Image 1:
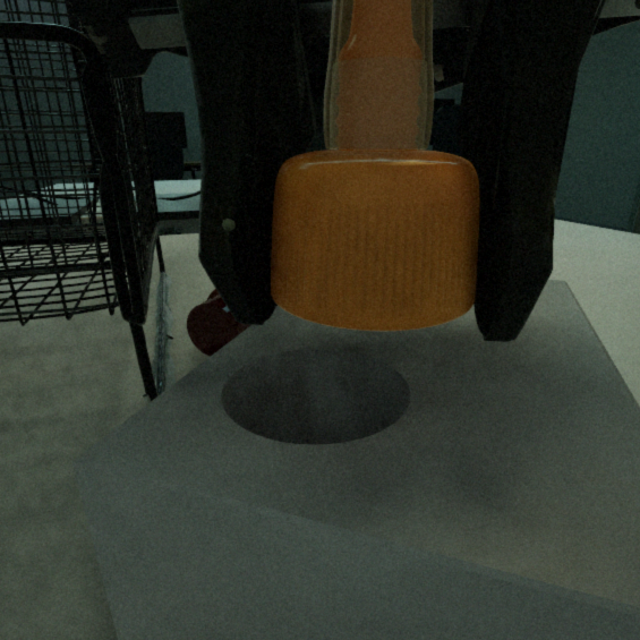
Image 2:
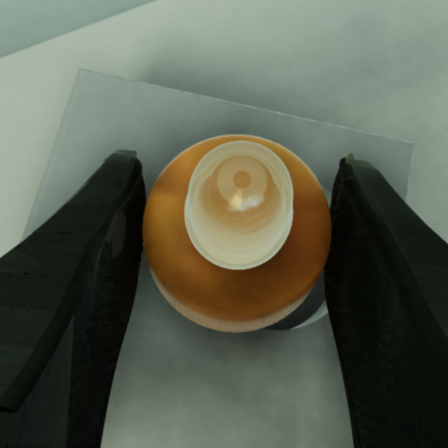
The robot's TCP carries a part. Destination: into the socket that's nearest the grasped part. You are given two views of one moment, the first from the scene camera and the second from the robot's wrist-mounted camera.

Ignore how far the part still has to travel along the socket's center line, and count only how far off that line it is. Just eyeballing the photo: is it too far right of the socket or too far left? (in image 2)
It's too far left.

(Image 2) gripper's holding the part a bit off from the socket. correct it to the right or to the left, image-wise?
to the right

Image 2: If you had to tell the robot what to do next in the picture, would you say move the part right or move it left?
I'd say move it right.

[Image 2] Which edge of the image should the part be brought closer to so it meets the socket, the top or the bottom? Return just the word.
top

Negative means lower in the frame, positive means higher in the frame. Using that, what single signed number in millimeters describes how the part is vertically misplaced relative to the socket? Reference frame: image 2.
-1.1 mm

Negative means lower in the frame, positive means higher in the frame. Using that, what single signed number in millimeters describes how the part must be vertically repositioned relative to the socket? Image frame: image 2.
+1.1 mm
